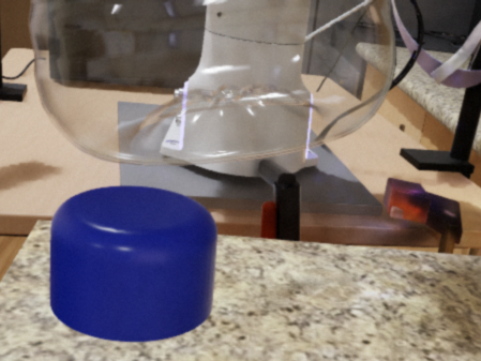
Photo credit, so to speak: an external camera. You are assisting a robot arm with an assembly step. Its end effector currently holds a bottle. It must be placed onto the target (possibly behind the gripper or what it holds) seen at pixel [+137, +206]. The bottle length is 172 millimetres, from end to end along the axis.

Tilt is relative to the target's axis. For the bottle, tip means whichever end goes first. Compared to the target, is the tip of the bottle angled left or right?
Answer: Right.

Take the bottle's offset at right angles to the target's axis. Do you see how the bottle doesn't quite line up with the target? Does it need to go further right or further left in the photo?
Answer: It needs to go further left.

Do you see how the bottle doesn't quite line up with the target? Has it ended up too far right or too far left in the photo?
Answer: It's ended up too far right.

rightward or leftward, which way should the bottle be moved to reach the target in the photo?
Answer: leftward

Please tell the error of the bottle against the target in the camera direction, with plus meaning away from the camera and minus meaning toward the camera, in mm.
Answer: +6.9 mm

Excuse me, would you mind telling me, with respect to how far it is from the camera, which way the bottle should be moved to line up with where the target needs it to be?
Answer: Nearer the camera

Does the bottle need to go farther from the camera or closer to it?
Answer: Closer to the camera, by 6.9 mm.
